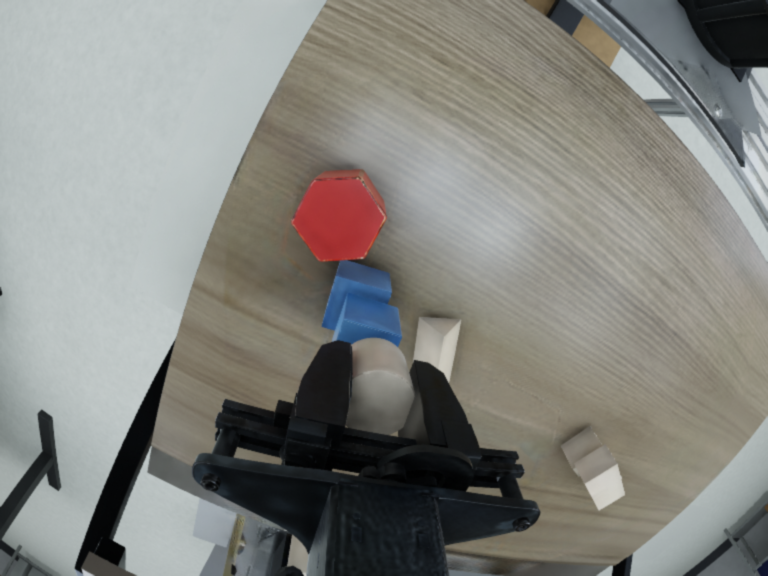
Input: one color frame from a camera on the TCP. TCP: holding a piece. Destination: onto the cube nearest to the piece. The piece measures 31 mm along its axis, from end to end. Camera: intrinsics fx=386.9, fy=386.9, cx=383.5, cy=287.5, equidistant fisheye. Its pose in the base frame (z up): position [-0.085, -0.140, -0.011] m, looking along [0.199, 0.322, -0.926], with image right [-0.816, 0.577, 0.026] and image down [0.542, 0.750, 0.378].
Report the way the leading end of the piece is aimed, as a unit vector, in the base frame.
[0.11, 0.07, -0.99]
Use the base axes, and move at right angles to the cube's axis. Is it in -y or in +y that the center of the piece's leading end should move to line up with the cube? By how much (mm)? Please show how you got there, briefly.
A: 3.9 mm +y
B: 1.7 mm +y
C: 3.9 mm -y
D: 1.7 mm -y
Move right ≈ -4.1 mm, along [-0.80, 0.61, 0.00]
Move away from the camera ≈ -1.8 mm, along [0.61, 0.80, 0.00]
y: -4.1 × 0.61 + -1.8 × 0.8 = -3.9 mm
Answer: C
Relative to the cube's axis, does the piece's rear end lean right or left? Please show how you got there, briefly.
Leading end at (372, 368)
30 mm back along its center line: (376, 405)
If it were straight, that would be at (372, 413)
The difference has a component of 3.7 px right
At about 2.75 px/mm, that's 3.7 / 2.75 = 1.3 mm
Its rear end leans asin(1.3 / 30) = 2° that way, so its leading end points left
Answer: Right
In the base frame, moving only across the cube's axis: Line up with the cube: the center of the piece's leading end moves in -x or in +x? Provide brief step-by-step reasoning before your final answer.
Move right ≈ -4.1 mm, along [-0.80, 0.61, 0.00]
Move away from the camera ≈ -1.8 mm, along [0.61, 0.80, 0.00]
x: -4.1 × -0.8 + -1.8 × 0.61 = 2.2 mm
Answer: +x
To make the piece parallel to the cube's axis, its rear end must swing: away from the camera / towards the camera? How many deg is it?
Away, 7°
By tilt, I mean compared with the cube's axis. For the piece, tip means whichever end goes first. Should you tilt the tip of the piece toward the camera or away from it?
toward
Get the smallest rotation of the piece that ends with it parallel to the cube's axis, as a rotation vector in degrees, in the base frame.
[-4, 6, 0]
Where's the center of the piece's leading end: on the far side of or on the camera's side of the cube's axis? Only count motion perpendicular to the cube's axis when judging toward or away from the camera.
Far side
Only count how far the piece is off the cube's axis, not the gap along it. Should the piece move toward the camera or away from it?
toward
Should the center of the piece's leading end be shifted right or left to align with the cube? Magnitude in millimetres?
Left, 4.1 mm
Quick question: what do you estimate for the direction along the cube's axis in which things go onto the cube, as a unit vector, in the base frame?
[0.00, 0.00, -1.00]
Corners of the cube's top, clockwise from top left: (343, 318), (403, 336), (381, 386), (325, 370)
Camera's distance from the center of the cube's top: 17.4 cm
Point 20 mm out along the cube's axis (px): (362, 380)
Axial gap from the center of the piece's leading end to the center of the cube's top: 8.2 mm
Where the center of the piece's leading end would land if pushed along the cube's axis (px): (372, 357)
